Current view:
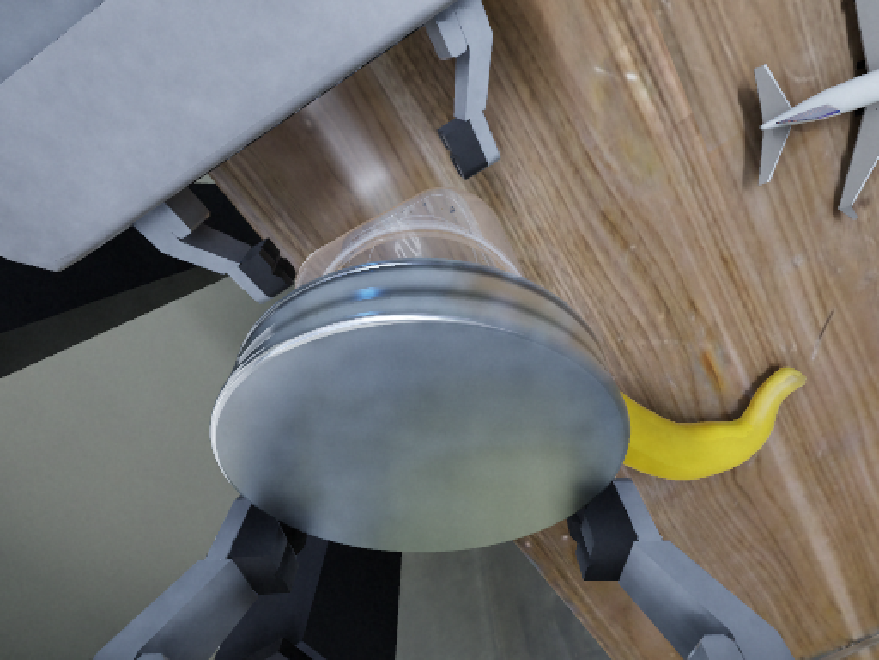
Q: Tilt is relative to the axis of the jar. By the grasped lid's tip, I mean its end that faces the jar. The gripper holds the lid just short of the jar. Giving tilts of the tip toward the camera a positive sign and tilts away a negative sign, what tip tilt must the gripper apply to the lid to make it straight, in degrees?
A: -19.4°

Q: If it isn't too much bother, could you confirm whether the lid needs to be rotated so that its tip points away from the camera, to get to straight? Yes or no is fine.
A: Yes
